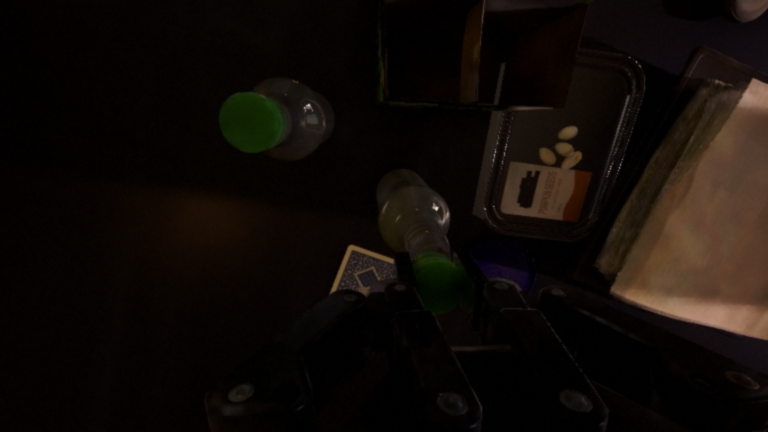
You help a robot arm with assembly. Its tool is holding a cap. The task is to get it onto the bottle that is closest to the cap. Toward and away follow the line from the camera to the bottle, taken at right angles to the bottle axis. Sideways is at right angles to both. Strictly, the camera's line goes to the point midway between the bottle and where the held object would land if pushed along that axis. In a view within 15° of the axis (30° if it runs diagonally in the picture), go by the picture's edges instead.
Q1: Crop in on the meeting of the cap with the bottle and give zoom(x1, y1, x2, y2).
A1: zoom(380, 220, 490, 330)
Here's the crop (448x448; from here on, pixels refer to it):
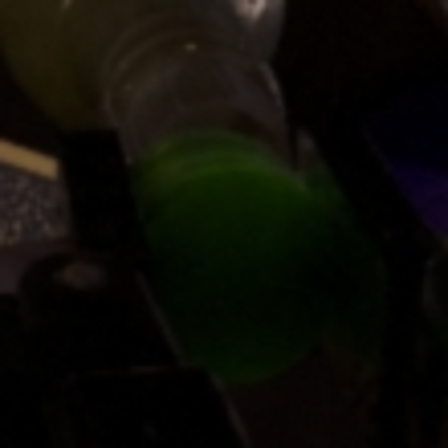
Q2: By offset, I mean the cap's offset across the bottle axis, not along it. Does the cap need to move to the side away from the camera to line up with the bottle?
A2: No
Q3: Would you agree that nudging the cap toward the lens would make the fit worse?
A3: No
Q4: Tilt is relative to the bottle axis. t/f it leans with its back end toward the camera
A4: true
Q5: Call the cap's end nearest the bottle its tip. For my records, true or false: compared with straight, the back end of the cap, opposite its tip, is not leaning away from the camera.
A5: True
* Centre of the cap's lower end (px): (205, 228)
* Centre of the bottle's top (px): (217, 169)
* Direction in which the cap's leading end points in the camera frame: [-0.03, -0.15, 0.99]
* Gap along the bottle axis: 5 mm
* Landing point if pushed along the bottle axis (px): (198, 211)
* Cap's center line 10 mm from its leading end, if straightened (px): (222, 267)
